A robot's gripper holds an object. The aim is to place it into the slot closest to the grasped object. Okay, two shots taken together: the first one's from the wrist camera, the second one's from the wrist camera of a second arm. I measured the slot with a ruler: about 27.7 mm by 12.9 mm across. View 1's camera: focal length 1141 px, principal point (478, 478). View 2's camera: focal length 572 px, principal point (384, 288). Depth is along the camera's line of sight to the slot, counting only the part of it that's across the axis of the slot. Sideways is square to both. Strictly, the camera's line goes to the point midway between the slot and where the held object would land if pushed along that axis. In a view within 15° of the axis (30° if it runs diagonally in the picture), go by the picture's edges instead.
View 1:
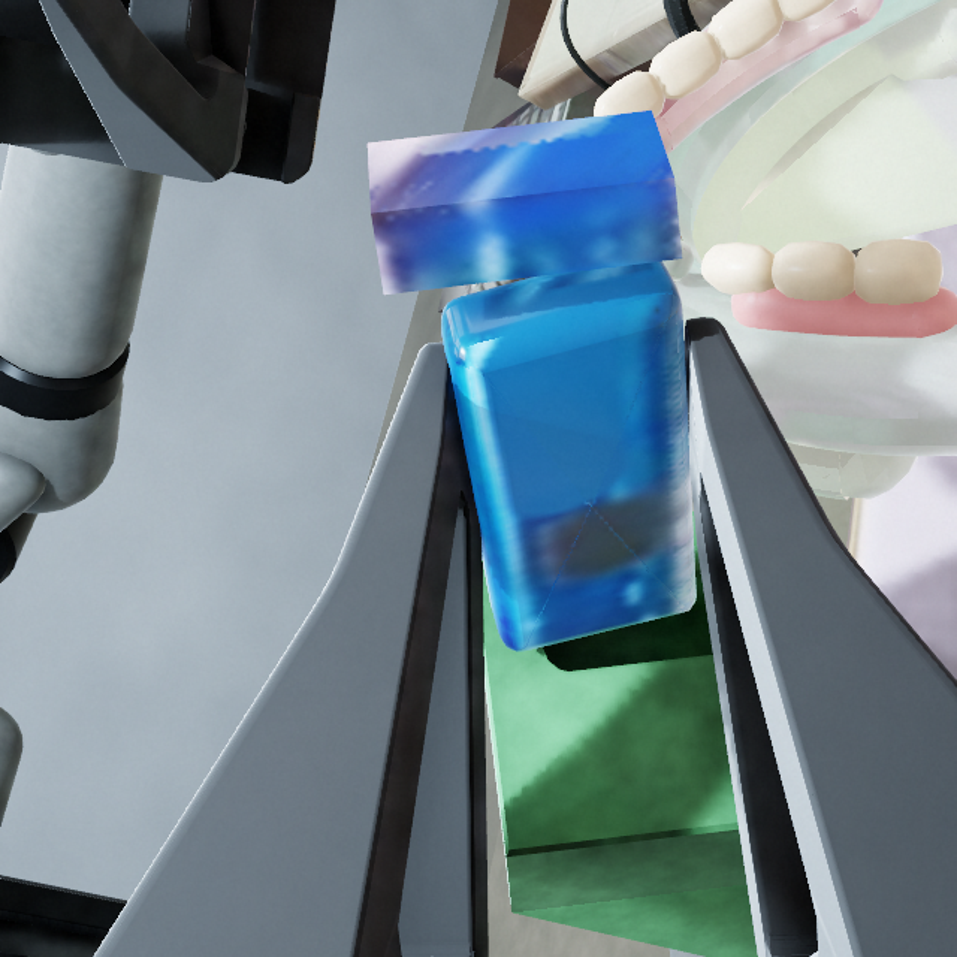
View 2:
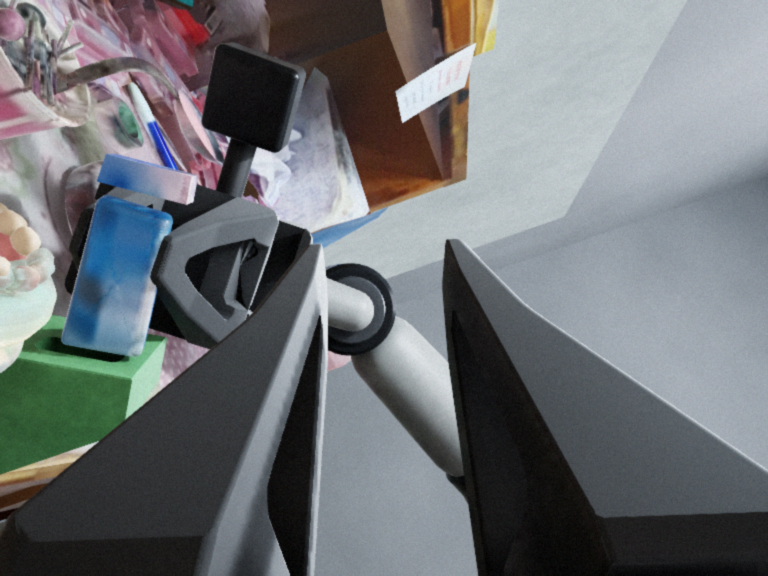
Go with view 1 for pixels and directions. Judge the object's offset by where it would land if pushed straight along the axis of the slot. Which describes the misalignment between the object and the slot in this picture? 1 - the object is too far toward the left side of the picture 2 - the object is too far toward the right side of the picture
1
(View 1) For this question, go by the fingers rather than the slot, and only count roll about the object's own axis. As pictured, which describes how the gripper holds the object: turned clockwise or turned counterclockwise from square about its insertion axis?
It's held turned counterclockwise from square.
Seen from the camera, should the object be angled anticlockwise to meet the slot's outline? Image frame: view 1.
No
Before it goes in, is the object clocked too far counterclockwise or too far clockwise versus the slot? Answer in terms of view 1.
counterclockwise
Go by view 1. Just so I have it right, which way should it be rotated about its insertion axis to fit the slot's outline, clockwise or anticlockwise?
Clockwise
